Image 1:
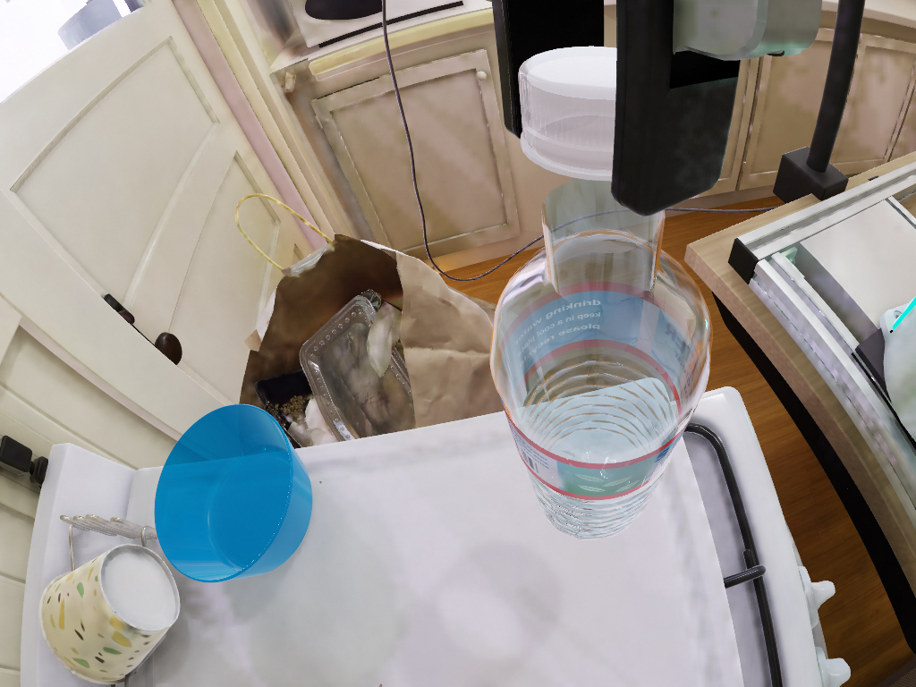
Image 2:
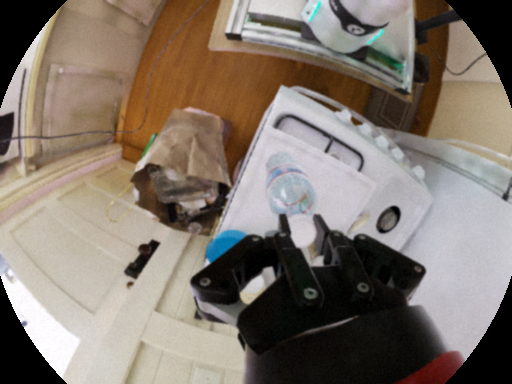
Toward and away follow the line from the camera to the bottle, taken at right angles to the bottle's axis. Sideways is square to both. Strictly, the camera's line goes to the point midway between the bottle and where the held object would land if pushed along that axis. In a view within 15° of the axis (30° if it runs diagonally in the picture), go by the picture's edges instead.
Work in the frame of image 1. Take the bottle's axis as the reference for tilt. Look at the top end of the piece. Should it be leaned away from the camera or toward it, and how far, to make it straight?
Toward the camera, 5 degrees
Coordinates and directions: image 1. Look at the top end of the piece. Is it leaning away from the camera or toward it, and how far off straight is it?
Away from the camera, 5 degrees
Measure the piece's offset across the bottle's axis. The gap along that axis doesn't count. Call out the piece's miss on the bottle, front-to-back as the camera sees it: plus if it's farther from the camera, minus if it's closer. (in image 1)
+3.5 mm
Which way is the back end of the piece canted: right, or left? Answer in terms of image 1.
It's canted right.
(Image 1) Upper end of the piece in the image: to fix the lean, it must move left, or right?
left
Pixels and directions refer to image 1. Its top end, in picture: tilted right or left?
right
